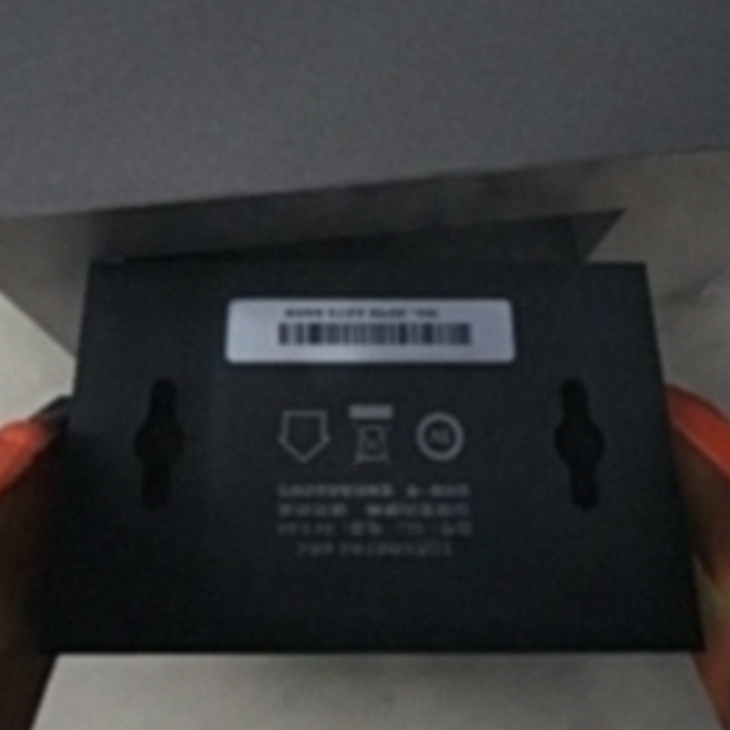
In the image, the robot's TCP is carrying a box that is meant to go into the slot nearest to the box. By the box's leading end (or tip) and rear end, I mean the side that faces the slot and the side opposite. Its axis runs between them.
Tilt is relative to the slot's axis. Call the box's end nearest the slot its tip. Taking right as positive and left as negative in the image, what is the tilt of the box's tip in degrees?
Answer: 7°
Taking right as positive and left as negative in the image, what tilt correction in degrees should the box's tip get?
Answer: -7°
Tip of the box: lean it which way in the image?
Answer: Left
